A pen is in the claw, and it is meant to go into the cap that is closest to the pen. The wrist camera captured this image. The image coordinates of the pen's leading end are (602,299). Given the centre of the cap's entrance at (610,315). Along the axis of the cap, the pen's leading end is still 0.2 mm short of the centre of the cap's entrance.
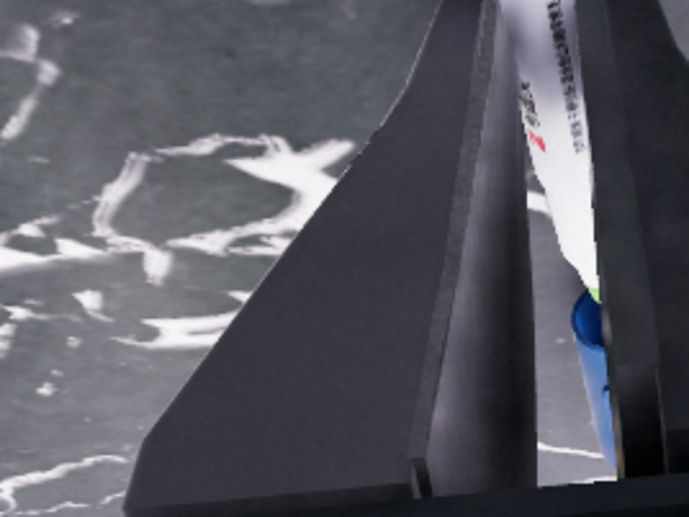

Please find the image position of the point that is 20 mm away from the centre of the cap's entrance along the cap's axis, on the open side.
(593,243)
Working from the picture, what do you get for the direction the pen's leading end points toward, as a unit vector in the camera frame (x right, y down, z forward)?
[0.08, 0.61, 0.79]
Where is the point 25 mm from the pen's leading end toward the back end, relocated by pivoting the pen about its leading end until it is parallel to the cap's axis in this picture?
(580,206)
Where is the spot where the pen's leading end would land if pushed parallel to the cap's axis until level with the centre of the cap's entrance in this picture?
(602,300)
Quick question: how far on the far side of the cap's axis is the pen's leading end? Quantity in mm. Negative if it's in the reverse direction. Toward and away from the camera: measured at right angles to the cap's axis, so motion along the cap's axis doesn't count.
3
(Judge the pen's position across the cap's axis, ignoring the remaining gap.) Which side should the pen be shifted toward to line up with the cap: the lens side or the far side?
the lens side
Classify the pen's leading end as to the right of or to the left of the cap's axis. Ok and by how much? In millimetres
1 mm left
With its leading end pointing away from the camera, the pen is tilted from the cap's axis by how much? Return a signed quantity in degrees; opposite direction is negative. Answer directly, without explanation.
2
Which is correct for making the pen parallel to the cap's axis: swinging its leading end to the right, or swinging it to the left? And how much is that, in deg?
1° right
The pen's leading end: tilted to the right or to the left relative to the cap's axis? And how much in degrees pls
1° left
